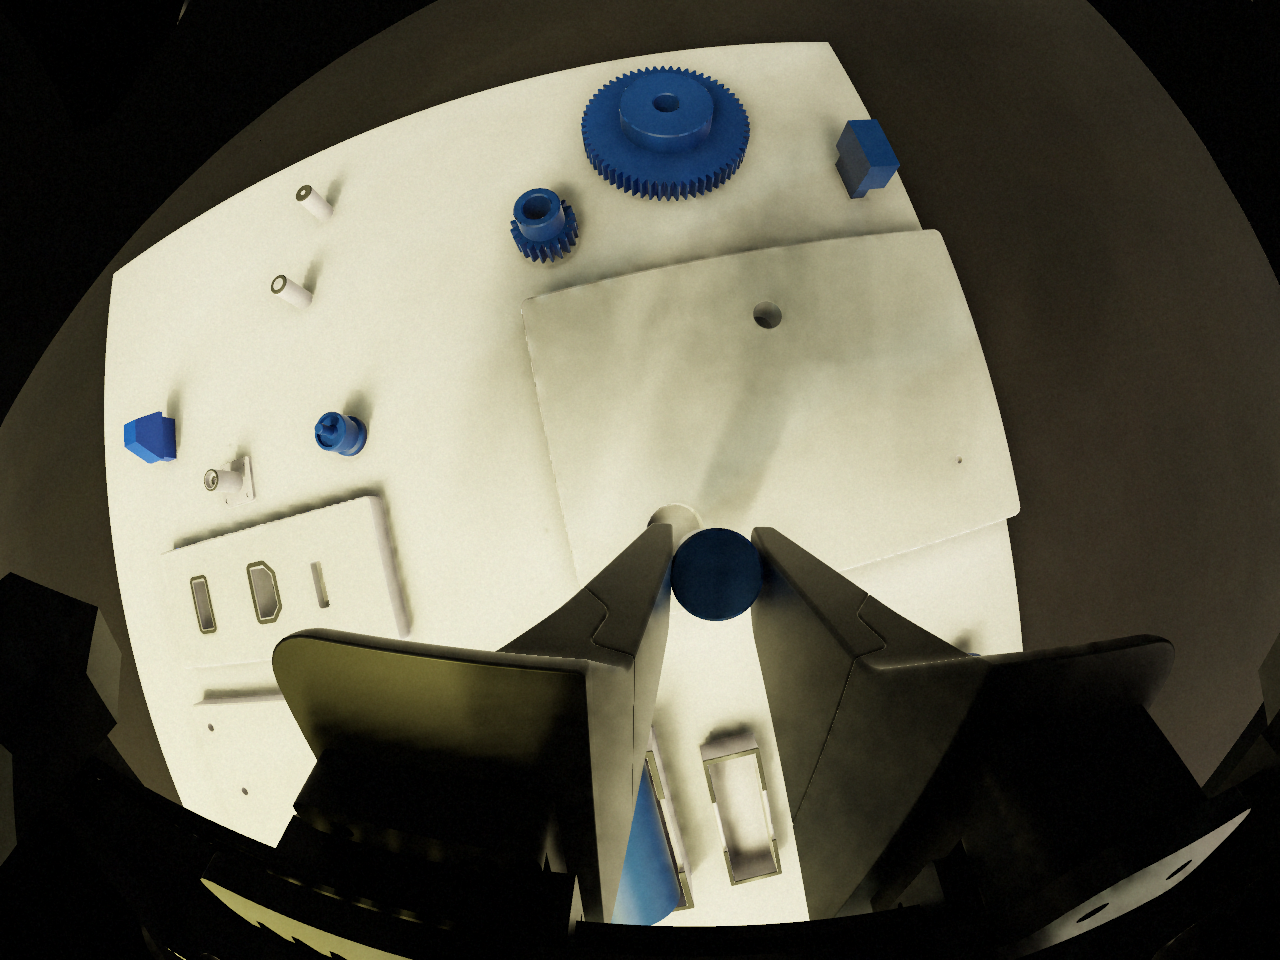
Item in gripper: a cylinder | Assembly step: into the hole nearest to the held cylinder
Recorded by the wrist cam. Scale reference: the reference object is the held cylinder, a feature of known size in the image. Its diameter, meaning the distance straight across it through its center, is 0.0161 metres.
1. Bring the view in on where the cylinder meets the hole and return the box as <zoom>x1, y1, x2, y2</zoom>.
<zoom>580, 470, 770, 660</zoom>
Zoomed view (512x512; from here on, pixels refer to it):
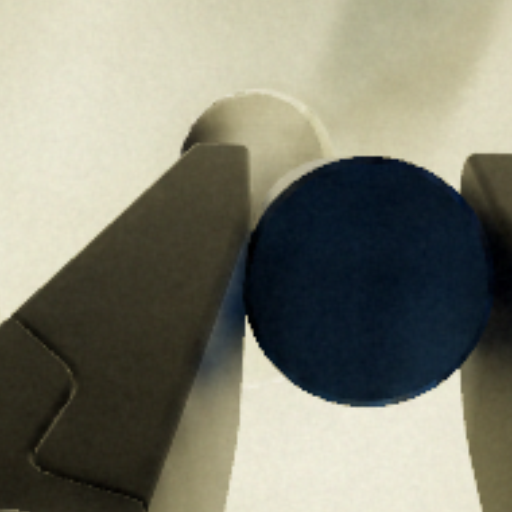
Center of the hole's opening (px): [256, 168]
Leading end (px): [336, 241]
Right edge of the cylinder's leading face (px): [419, 240]
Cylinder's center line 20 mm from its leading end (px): [346, 254]
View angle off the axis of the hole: 3°
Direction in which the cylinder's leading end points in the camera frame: [0.07, 0.09, 0.99]
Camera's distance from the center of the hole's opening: 16.1 cm
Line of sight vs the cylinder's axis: 4°
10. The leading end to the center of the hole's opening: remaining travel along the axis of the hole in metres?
Unclear when looking along the axis: probably 0.007 to 0.024 m. A look from the side would help.
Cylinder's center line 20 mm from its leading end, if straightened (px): [359, 262]
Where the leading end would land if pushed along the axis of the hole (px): [319, 226]
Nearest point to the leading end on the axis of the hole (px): [265, 175]
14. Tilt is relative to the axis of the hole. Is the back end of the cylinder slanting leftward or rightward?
It slants leftward.
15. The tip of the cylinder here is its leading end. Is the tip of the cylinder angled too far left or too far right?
Too far right
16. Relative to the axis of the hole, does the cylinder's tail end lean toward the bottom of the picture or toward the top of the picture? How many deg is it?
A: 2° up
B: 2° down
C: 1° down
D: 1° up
A
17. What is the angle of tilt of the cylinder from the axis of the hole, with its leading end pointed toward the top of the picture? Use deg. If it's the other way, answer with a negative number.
-2
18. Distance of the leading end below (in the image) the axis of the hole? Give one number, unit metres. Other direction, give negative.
+0.006
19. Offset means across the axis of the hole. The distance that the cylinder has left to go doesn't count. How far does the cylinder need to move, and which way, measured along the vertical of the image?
6 mm toward the top
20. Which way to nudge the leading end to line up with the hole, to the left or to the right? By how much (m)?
0.007 m left
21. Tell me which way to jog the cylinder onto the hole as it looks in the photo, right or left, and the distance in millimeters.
Left, 7 millimeters
